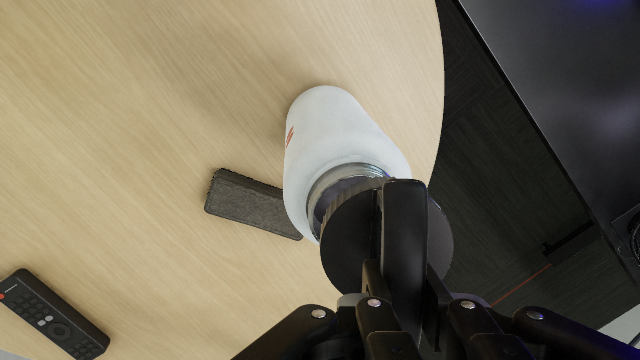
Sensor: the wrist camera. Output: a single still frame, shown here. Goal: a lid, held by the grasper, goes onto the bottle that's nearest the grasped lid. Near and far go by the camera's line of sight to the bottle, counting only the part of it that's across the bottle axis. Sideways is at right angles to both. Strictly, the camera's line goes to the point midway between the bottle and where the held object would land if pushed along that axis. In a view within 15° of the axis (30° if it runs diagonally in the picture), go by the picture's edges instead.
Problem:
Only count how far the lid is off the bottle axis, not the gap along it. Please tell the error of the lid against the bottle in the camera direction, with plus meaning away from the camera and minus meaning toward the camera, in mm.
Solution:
+4.8 mm
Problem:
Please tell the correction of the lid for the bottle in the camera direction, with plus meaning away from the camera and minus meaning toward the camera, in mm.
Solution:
-4.8 mm
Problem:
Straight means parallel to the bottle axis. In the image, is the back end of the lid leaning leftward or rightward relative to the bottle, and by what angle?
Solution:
Leftward, 2.4°
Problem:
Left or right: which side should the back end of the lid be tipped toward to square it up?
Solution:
Right
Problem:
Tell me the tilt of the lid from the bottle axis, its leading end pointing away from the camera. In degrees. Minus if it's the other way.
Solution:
8.5
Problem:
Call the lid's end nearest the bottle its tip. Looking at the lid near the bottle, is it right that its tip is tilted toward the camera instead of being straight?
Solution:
No
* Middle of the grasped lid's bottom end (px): (380, 233)
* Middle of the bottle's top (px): (357, 218)
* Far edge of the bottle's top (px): (372, 255)
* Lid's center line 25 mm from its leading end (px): (387, 254)
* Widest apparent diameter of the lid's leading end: 121 px
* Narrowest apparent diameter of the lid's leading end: 110 px
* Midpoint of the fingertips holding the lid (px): (393, 279)
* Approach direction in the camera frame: [-0.07, -0.39, 0.92]
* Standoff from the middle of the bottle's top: 0.0169 m
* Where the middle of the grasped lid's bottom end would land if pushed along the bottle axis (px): (374, 219)
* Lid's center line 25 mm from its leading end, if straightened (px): (392, 259)
